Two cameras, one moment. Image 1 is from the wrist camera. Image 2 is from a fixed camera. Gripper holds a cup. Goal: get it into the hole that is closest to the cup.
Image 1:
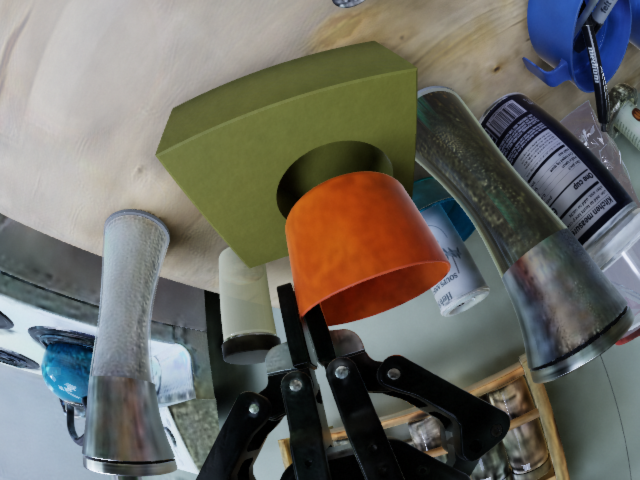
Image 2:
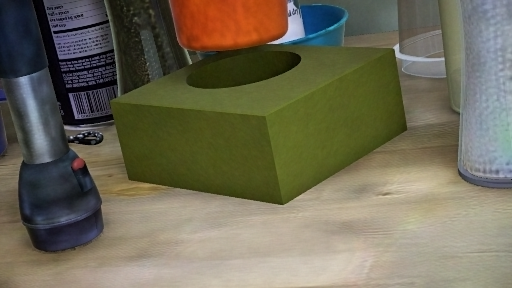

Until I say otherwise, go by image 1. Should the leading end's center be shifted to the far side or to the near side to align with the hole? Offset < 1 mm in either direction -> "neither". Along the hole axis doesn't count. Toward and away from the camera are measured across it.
Far side
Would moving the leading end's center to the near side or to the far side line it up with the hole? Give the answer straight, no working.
Far side
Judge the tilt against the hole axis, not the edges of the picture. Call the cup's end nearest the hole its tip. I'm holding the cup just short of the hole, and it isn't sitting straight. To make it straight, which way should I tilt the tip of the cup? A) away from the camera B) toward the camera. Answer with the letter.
A
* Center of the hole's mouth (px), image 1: [337, 191]
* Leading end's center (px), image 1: [344, 210]
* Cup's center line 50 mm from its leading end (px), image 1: [378, 298]
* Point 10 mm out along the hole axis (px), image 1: [342, 203]
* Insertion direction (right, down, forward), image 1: [-0.24, -0.79, 0.57]
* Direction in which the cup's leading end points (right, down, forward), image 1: [-0.27, -0.84, 0.47]
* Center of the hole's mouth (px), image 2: [243, 69]
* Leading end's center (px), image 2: [234, 42]
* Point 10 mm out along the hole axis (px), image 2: [240, 53]
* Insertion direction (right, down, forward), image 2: [0.19, 0.93, 0.32]
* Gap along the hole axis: 0.0180 m
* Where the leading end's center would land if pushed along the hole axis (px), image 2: [240, 71]
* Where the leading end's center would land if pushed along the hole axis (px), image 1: [335, 187]
